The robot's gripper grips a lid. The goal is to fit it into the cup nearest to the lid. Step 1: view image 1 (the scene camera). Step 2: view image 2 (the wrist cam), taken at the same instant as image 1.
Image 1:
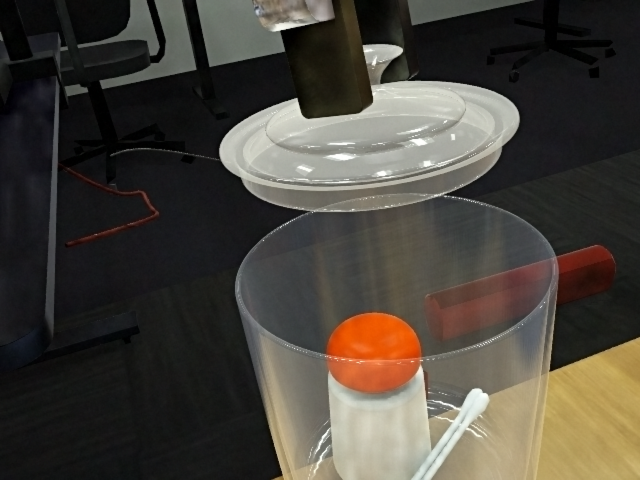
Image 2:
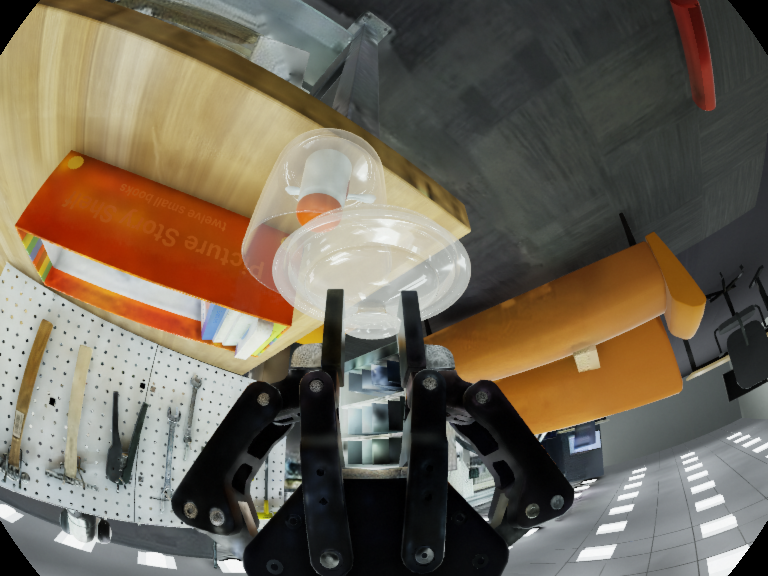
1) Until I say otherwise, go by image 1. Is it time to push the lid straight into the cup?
Not yet. Move the lid 4.0 mm right and 39.1 mm toward the camera. Then push it straight in.
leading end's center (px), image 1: x=368, y=156
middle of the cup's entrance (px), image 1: x=390, y=260
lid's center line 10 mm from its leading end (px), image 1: x=365, y=126
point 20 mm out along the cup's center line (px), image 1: x=385, y=197
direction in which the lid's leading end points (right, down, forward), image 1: [0.14, 0.88, 0.46]
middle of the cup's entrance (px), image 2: x=315, y=265
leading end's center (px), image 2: x=371, y=267
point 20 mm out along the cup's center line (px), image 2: x=312, y=294
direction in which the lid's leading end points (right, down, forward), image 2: [-0.02, -0.84, 0.55]
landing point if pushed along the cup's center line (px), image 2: x=371, y=240
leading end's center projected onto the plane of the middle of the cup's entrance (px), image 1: x=372, y=202
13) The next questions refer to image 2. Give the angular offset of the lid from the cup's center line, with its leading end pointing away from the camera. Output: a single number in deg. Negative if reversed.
1
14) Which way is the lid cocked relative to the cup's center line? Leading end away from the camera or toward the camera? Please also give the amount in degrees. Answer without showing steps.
away, 1°
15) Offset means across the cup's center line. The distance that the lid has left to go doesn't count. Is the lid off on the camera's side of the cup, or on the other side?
the camera's side
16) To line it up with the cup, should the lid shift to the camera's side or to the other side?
the other side
